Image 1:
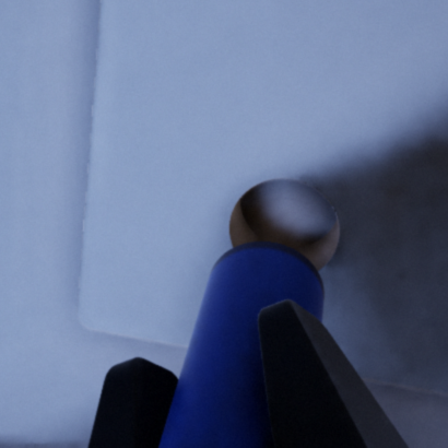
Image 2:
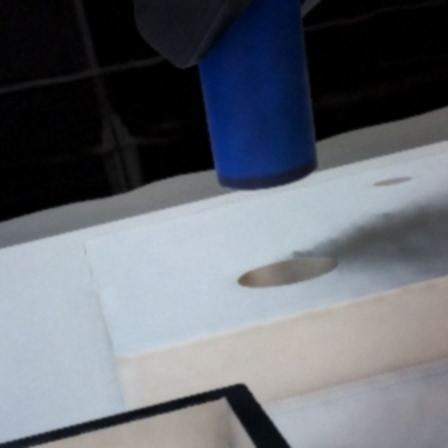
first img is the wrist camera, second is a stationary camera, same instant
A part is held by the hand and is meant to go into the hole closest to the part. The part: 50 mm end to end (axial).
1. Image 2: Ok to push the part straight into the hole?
Not yet. Swing the part's back end 2.0° to the left and 7.7° away from the viewer, pivoting on its leading end. Shift the part 2.6 mm away from the viewer. Then slide it straight in.
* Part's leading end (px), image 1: (265, 290)
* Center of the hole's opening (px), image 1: (283, 231)
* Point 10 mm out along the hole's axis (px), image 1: (278, 255)
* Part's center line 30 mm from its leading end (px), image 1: (236, 435)
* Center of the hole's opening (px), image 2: (286, 271)
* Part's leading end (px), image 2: (267, 175)
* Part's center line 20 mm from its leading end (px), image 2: (249, 48)
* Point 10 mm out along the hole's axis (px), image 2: (276, 214)
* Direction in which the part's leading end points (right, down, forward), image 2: [0.20, 0.90, 0.39]
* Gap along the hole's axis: 17.0 mm
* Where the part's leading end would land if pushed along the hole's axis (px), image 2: (285, 275)
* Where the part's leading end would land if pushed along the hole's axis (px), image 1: (275, 244)
